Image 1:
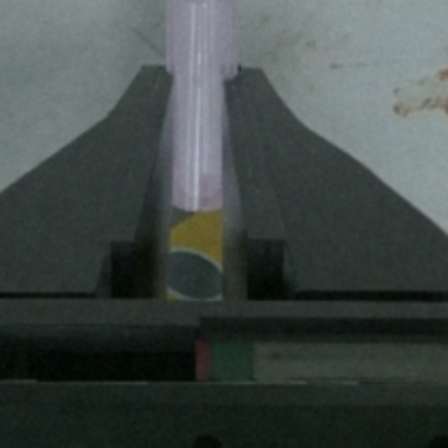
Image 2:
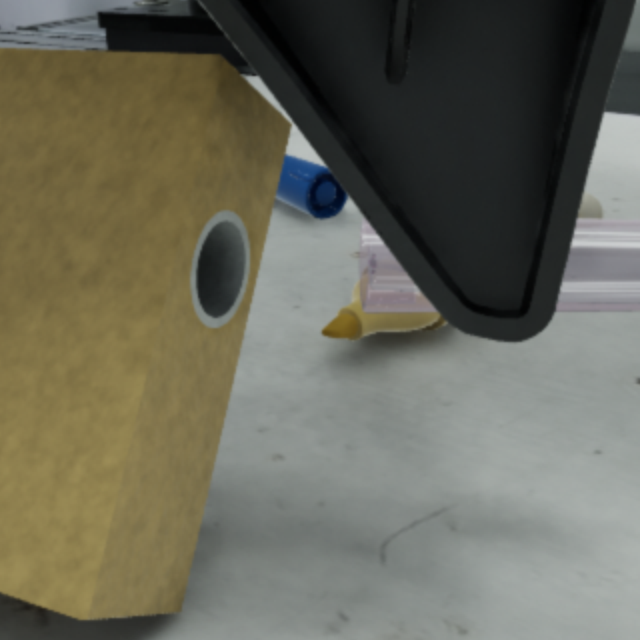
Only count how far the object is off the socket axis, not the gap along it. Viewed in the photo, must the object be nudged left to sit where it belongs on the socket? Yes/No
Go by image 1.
No

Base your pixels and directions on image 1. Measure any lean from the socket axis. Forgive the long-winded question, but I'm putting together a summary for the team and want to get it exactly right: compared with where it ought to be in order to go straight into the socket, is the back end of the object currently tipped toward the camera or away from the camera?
Toward

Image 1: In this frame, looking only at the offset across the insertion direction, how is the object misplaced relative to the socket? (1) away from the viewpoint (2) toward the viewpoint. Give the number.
2

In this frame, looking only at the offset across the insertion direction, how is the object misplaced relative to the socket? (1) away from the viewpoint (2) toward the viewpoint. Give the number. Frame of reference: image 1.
2

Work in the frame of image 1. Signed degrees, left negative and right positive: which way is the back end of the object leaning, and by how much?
-17°

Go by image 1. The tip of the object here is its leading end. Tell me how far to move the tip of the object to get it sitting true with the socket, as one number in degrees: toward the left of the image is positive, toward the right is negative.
17°
